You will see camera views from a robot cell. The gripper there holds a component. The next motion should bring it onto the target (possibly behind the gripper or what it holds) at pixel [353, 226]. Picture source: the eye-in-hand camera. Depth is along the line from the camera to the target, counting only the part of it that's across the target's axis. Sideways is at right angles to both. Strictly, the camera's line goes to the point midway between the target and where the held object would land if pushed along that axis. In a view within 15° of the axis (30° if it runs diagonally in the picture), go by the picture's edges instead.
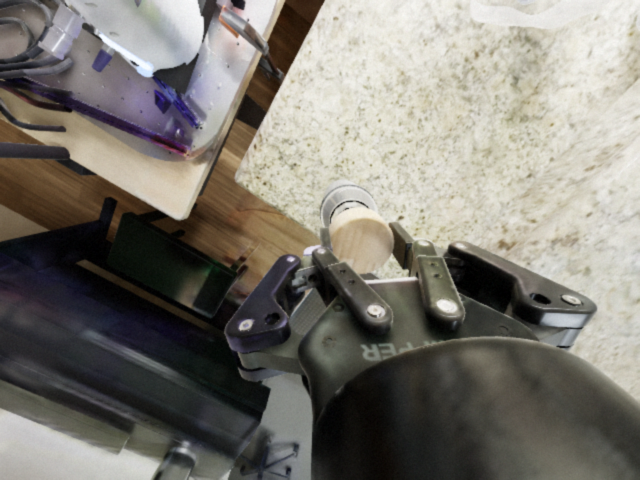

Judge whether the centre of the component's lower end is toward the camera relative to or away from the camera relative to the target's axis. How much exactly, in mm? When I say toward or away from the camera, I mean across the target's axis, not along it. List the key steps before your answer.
Leading end at (356, 235), target at (353, 226)
Gap along the axis ≈ 25.5 mm
Pushed straight on, it lands at (353, 227)
Its miss has a component of 0.5 px away from the camera
Scale that way ≈ 1.0 px/mm
Offset = 0.5 / 1.0 = 0.5 mm
Answer: away, 0.5 mm
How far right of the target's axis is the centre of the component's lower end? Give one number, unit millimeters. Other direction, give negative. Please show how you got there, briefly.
Leading end at (356, 235), target at (353, 226)
Gap along the axis ≈ 25.5 mm
Pushed straight on, it lands at (353, 227)
Its miss has a component of 0.3 px left
Scale that way ≈ 1.05 px/mm
Offset = 0.3 / 1.05 = 0.3 mm
Answer: -0.3
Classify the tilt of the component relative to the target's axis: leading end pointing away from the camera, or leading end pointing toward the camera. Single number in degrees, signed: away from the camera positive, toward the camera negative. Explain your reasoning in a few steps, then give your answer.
If it were straight, the component would be seen about 18° from end-on
It's seen about 27° from end-on
Its back end leans 27 - 18 = 9° away from the camera, so its leading end points toward the camera
Answer: -9
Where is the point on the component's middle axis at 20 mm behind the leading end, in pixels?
(361, 245)
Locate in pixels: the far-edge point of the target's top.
(361, 246)
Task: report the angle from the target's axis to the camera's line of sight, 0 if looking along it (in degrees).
16 deg
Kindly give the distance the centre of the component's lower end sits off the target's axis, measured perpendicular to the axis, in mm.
0.6 mm
